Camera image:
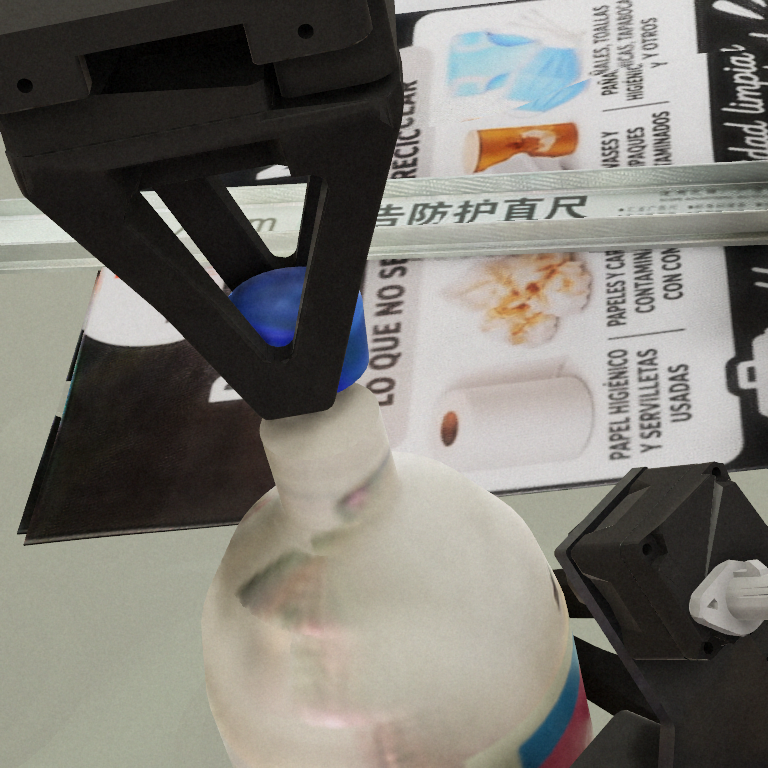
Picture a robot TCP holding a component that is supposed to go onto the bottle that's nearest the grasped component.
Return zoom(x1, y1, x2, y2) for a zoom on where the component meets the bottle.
zoom(190, 240, 450, 500)
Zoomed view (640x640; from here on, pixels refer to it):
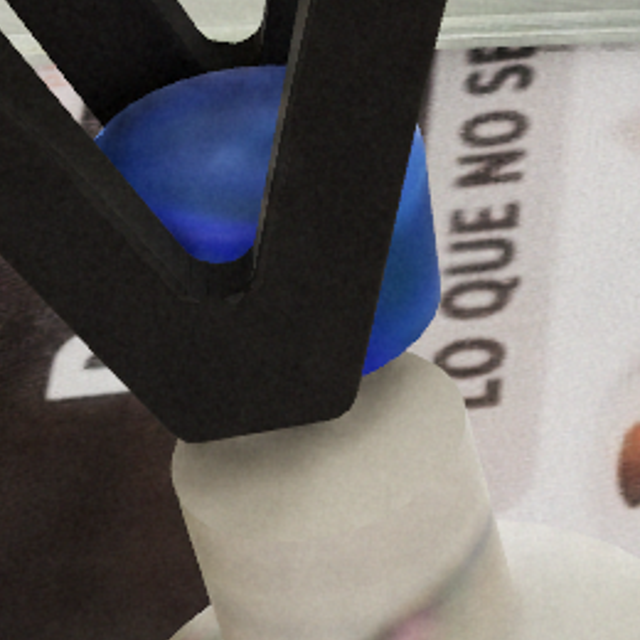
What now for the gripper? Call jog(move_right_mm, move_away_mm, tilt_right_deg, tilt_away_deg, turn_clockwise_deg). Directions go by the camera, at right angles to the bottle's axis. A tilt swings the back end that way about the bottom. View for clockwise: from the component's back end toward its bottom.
jog(0.7, -12.9, -7, -4, 0)
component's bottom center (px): x=268, y=304
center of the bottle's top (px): x=318, y=440
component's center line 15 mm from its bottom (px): x=245, y=147
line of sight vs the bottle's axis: 52 degrees
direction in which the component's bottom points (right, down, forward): [0.10, 0.83, 0.55]
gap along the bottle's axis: 4.8 mm
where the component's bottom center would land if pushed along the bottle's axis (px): x=281, y=350
